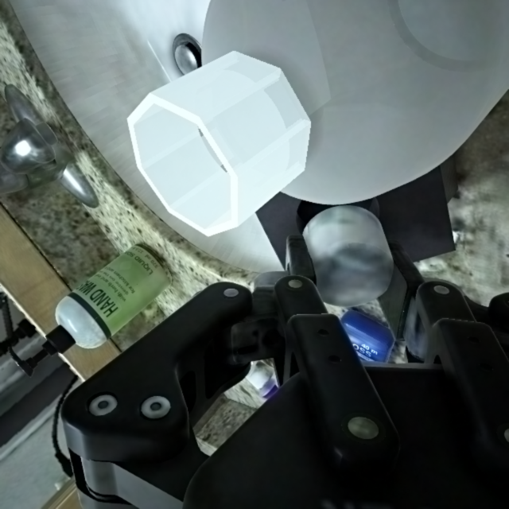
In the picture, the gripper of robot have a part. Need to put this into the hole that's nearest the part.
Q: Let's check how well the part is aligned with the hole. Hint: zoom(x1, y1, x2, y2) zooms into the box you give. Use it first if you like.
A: zoom(230, 130, 410, 310)
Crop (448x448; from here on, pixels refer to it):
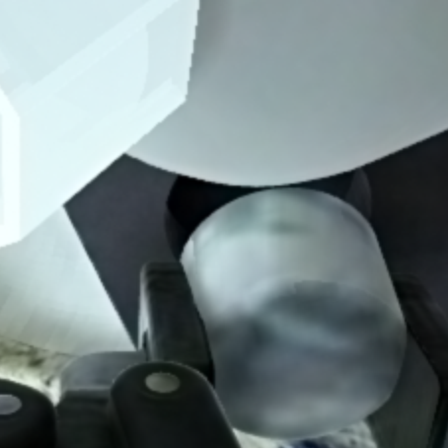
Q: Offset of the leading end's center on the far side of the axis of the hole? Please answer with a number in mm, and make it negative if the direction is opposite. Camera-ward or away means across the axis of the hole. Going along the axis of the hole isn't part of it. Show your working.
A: Leading end at [278, 271], hole at [266, 216]
Gap along the axis ≈ 12.5 mm
Pushed straight in, it lands at [267, 226]
Its miss has a component of 9.6 px away from the camera
Scale that way ≈ 5.06 px/mm
Offset = 9.6 / 5.06 = 1.9 mm
Answer: 1.9
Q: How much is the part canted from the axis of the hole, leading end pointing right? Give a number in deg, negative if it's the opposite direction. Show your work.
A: Leading end at [278, 271]
20 mm back along its center line: [296, 359]
If it were straight, that would be at [297, 356]
The difference has a component of 0.8 px left
At about 7.32 px/mm, that's 0.8 / 7.32 = 0.1 mm
Its rear end leans asin(0.1 / 20) = 0° that way
Answer: 0
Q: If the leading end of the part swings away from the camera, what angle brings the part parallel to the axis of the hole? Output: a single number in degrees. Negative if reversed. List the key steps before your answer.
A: If it were straight, the part would be seen about 37° from end-on
It's seen about 39° from end-on
Its rear end leans 39 - 37 = 2° away from the camera, so its leading end points towards the camera
Answer: 2
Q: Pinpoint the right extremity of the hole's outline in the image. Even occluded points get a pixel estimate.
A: [370, 192]
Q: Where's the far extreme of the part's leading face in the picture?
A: [294, 343]
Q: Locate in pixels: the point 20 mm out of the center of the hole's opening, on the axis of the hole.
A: [283, 291]
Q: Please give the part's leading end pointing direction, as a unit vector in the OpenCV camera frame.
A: [0.02, -0.64, 0.77]
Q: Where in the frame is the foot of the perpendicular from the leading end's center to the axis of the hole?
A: [277, 261]
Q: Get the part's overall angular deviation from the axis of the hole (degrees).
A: 1°
